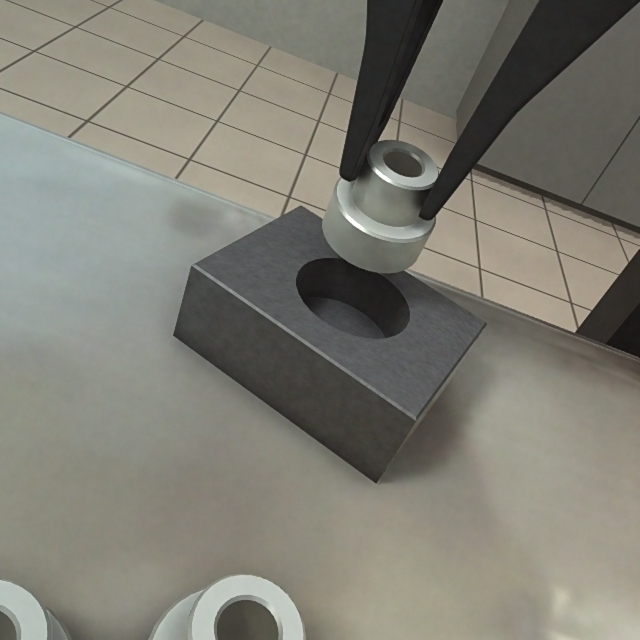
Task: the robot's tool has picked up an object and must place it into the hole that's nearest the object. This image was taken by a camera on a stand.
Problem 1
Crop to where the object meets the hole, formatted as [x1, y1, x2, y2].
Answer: [150, 50, 490, 390]
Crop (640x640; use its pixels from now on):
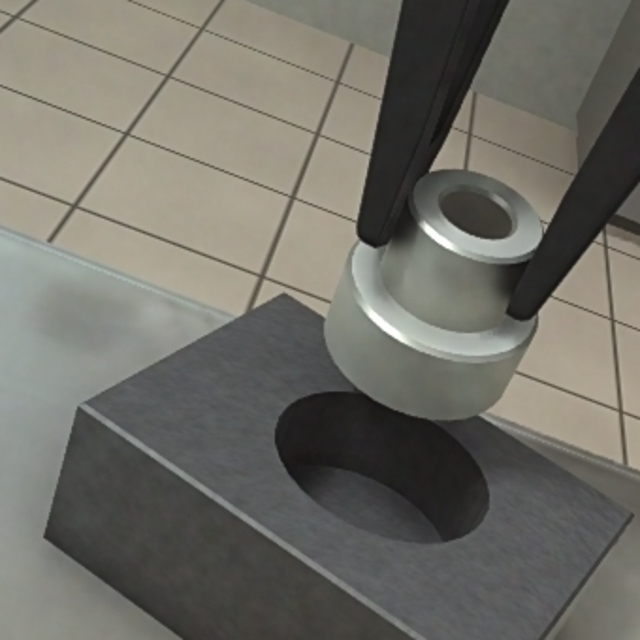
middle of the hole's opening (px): (383, 463)
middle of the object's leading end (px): (417, 348)
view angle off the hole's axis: 56°
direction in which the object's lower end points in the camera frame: [-0.26, 0.62, 0.74]
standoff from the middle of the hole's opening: 12.6 mm
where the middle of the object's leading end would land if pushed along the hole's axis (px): (388, 412)
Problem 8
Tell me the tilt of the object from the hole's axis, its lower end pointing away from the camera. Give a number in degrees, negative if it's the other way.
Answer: 10
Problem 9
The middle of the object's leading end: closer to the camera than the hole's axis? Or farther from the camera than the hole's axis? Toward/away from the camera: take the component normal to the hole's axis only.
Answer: farther
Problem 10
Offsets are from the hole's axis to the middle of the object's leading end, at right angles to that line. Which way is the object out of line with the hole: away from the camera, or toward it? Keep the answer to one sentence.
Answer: It is out of line away from the camera.
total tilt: 10°
